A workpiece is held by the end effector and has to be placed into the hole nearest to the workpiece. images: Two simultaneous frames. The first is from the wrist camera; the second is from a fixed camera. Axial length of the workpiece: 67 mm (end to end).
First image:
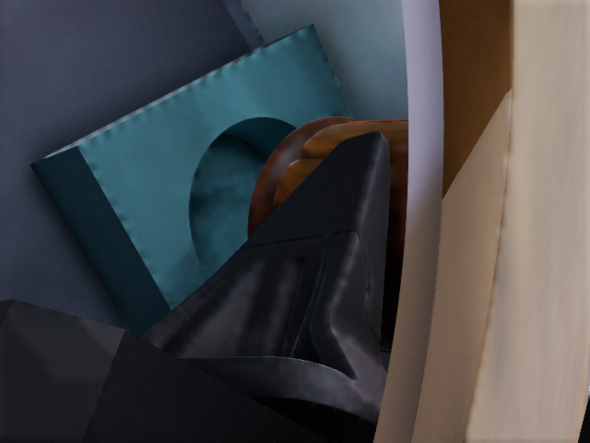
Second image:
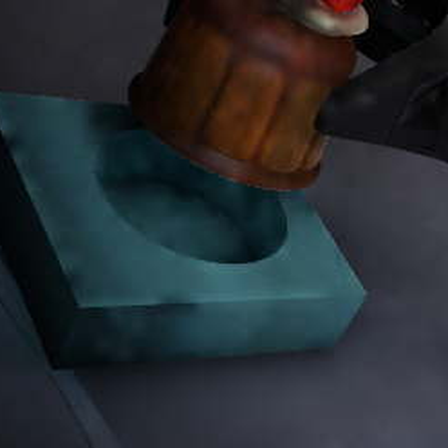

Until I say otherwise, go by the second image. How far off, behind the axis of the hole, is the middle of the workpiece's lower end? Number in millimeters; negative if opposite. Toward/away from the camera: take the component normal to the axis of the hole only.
+5.1

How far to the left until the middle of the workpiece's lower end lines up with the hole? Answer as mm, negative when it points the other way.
+0.5

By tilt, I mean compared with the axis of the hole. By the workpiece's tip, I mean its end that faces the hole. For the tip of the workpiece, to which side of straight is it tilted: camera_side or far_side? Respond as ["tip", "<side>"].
["tip", "camera_side"]

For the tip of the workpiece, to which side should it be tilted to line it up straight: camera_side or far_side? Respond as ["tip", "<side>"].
["tip", "far_side"]
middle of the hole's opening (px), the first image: (278, 221)
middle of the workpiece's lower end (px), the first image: (331, 230)
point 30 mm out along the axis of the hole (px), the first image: (355, 209)
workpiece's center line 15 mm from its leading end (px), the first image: (375, 233)
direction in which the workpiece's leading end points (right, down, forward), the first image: [-0.71, -0.04, 0.70]
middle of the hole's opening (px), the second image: (194, 193)
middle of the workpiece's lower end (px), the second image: (224, 134)
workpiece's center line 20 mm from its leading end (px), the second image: (249, 81)
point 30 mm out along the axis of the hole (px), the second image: (228, 122)
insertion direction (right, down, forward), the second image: [-0.48, 0.67, 0.57]
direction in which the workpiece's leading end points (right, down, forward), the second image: [-0.47, 0.75, 0.46]
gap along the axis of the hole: 22.1 mm
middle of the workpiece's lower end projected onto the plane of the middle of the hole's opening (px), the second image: (199, 186)
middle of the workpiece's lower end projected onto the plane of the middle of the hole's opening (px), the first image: (276, 237)
